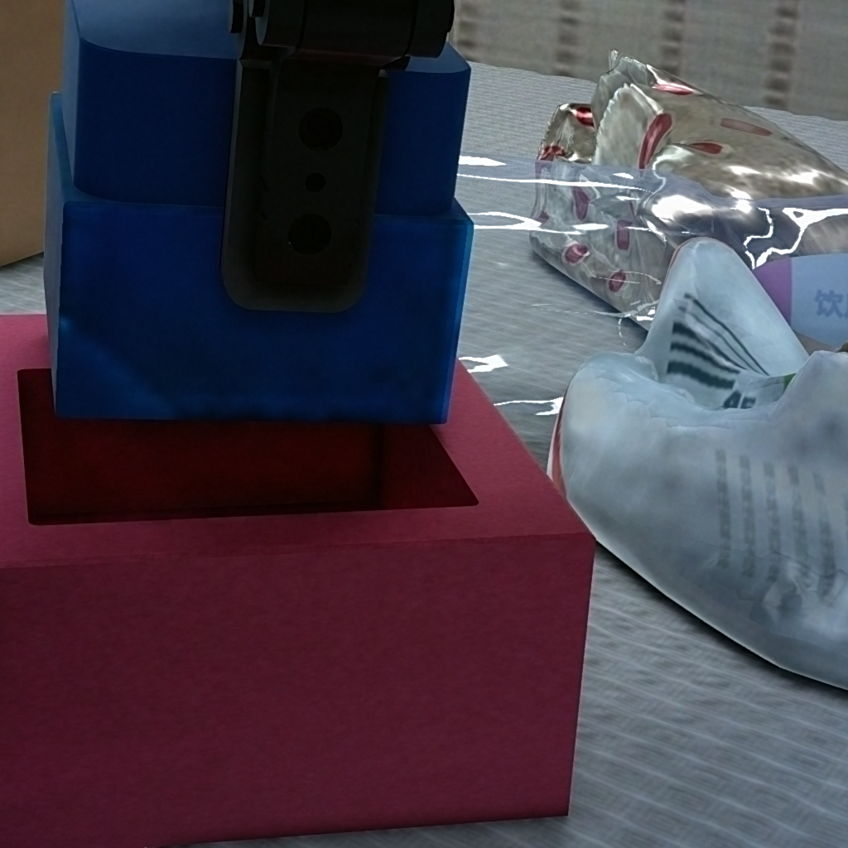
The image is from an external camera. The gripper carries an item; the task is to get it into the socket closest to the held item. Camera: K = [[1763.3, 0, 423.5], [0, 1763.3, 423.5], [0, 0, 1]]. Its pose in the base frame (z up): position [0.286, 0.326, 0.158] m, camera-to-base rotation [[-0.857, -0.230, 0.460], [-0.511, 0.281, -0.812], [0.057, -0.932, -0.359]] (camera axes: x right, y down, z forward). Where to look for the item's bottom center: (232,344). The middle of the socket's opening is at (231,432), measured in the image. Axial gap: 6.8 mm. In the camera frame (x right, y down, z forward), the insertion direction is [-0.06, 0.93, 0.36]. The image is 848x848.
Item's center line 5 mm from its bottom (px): (235,318)
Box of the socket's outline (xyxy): [16, 360, 481, 526]
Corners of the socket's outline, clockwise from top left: (16,369), (386,360), (481,505), (28,526)
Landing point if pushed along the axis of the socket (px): (232,379)
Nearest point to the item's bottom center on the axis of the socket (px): (232,393)

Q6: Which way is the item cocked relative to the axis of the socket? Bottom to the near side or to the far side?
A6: Far side

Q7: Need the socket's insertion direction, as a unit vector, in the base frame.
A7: [0.00, 0.00, -1.00]

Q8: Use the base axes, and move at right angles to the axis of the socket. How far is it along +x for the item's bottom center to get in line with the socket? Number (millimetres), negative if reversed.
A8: -15

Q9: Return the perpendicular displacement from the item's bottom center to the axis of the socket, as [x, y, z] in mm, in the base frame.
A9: [-15.2, 20.7, 0.0]

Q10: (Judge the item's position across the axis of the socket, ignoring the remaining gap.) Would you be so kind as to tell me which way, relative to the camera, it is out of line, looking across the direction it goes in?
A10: Away from the camera

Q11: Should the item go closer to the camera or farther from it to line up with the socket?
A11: Closer

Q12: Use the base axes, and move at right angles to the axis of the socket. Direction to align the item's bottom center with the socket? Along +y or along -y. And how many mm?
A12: 21 mm +y

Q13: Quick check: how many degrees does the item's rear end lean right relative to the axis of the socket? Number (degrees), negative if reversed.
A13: 3

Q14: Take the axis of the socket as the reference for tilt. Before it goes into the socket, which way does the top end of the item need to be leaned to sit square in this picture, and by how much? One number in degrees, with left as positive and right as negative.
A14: 3°
